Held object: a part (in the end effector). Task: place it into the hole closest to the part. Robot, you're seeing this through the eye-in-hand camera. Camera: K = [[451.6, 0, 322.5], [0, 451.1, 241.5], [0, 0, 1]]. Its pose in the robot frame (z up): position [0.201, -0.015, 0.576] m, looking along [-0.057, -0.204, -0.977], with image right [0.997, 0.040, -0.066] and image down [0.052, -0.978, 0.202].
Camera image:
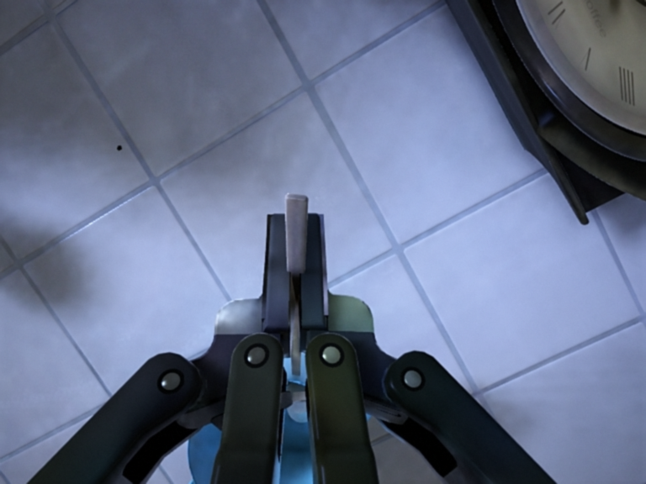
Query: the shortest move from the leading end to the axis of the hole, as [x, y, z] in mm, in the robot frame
[1.4, -4.4, 4.3]
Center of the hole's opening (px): (299, 396)
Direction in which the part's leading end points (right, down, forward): [-0.05, 0.46, 0.89]
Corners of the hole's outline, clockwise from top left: (292, 392), (307, 391), (307, 401), (292, 401)

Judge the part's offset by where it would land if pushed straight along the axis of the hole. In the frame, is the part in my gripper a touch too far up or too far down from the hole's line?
up

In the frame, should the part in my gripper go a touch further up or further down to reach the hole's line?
down
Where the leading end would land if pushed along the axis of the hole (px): (298, 385)
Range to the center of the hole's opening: 27.4 cm

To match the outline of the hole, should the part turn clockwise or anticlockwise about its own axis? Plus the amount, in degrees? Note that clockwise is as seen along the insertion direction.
Unclear from this view: somewhere between 4.0° anticlockwise and 33.0° anticlockwise. I'd look again from closer, or from another side.

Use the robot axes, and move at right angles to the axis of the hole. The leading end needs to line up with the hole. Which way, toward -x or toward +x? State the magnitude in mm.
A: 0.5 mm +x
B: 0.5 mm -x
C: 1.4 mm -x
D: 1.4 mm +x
D

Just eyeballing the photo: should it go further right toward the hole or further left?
It should go further right.

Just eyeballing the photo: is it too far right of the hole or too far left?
It's too far left.

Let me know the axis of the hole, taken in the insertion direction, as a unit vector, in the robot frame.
[0.00, -0.70, -0.72]
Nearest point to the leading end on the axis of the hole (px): (297, 386)
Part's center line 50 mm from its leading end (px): (296, 351)

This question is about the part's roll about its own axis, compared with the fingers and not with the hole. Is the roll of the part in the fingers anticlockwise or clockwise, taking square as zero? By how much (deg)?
Can't tell exactly from this view: somewhere between 16.0° clockwise and 13.0° anticlockwise. I'd look again from closer, or from another side.
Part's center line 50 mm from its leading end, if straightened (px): (288, 342)

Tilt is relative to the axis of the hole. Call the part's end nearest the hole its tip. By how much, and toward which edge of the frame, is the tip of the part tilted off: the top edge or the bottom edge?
4.9° toward the top edge

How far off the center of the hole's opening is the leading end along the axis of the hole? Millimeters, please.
Can't tell exactly from nearly end-on: probably 15 to 44 mm. A look from the side would settle it.
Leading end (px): (296, 374)

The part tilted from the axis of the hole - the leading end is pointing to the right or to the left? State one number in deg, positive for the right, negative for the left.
-4.2

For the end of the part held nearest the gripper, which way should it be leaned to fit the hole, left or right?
left
